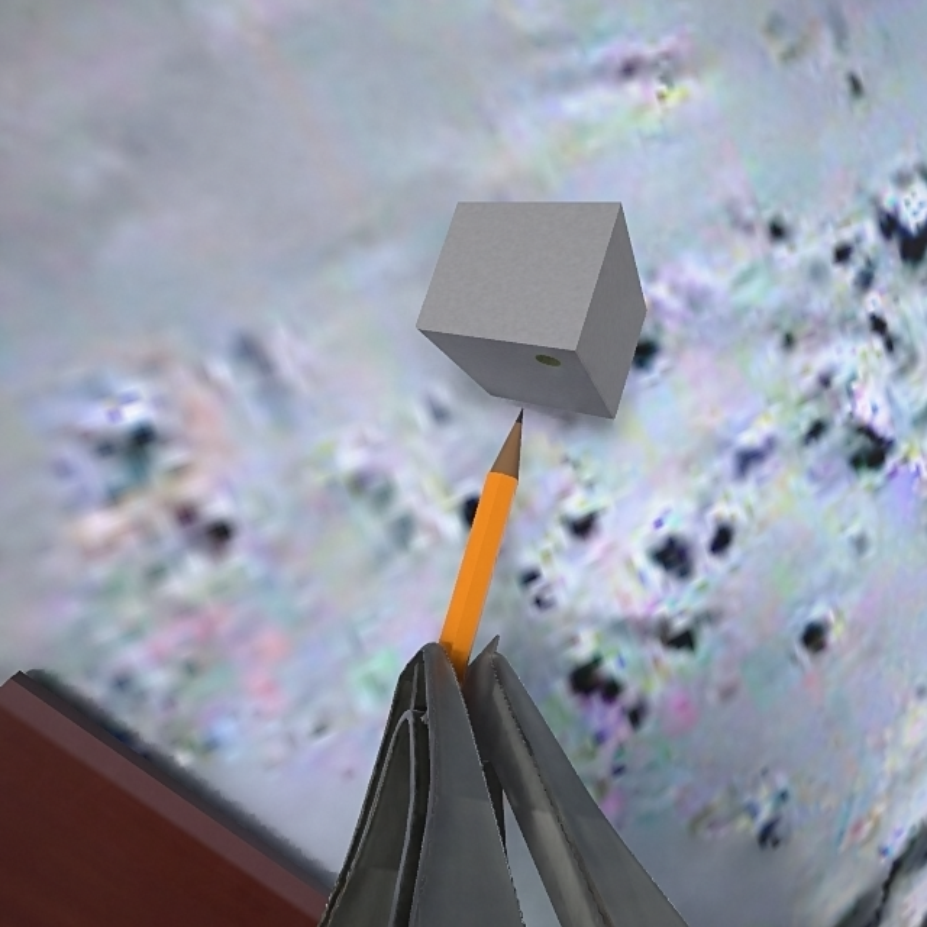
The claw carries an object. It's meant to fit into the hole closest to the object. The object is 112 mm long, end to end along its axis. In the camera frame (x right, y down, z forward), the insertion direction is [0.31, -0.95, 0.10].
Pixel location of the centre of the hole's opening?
[547, 360]

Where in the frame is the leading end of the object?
[523, 407]

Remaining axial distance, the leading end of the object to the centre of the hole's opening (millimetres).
10.7 mm

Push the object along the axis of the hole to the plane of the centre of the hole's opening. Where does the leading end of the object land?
[536, 364]

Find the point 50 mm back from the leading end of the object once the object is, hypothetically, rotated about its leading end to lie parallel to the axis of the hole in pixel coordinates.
[456, 618]

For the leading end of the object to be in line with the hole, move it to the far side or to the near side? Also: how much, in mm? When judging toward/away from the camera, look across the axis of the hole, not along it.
Near side, 4.8 mm

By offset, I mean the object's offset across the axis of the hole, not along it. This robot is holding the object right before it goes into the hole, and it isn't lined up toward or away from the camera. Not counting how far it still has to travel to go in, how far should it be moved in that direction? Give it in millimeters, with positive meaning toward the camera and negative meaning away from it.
+4.8 mm

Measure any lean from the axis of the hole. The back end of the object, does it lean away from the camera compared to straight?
No

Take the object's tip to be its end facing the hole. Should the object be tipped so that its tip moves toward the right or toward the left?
Its tip should move toward the right.

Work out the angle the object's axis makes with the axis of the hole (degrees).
5.5 deg
